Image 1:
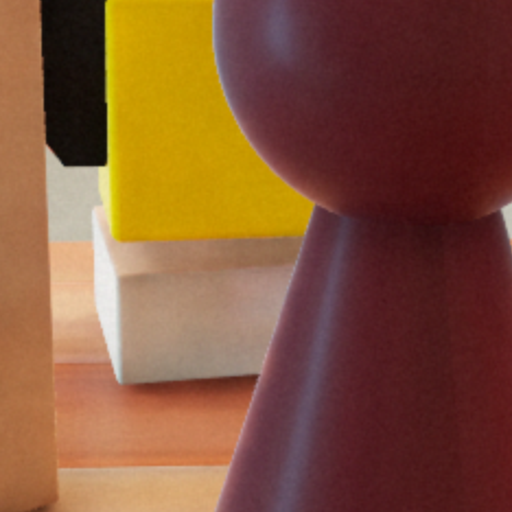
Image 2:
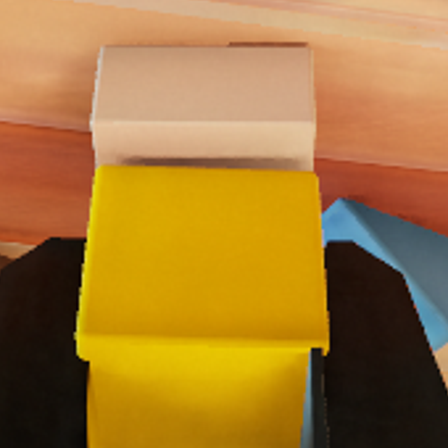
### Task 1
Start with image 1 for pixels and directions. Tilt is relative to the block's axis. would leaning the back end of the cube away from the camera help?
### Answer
no
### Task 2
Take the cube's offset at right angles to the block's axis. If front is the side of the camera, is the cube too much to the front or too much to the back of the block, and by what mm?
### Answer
Too much to the front, 5 mm.
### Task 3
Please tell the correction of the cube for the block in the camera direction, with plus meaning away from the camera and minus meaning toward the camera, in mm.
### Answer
+5 mm
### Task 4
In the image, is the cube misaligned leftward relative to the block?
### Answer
No
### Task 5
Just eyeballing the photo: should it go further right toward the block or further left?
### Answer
It should go further left.
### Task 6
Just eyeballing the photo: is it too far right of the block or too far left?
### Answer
It's too far right.
